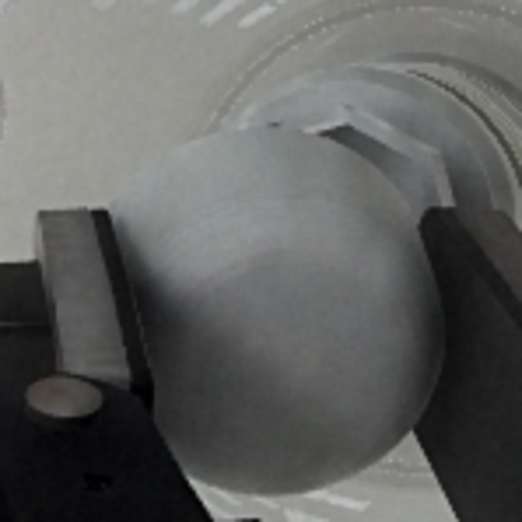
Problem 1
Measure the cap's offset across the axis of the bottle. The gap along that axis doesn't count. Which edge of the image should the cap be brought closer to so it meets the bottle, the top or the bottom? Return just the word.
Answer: top
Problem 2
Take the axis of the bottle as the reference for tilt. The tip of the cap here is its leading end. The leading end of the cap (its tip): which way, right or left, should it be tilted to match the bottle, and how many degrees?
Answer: Right, 21°
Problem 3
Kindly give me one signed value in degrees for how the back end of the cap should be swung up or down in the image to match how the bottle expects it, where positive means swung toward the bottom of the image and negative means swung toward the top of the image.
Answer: -20°
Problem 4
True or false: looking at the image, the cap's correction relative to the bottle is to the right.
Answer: True
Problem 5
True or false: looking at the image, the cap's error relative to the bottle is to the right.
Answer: False
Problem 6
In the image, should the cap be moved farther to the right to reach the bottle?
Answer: Yes
